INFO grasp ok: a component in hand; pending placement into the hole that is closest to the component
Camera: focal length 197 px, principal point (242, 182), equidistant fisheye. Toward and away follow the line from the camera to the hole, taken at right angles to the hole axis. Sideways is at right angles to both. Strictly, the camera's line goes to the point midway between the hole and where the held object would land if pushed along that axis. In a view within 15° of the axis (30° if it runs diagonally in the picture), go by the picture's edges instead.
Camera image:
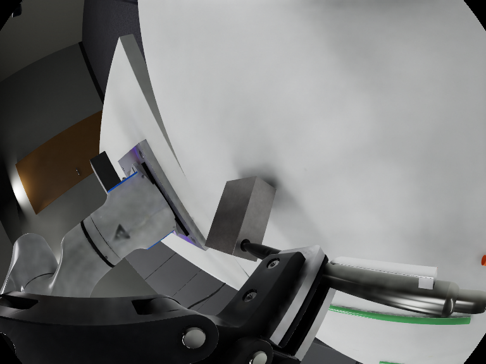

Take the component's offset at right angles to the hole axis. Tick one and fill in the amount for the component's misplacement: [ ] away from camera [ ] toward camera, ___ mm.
Toward camera, 2 mm

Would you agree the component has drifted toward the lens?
Yes

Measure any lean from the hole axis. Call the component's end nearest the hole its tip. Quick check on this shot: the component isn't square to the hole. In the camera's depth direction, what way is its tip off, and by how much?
Away from the camera, 17°

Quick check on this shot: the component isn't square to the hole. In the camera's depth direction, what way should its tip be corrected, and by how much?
Toward the camera, 17°

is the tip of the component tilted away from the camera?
yes

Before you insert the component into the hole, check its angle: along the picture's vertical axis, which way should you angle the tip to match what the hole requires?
Down

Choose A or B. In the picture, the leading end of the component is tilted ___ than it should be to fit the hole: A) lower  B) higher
B

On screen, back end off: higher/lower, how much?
Lower, 4°
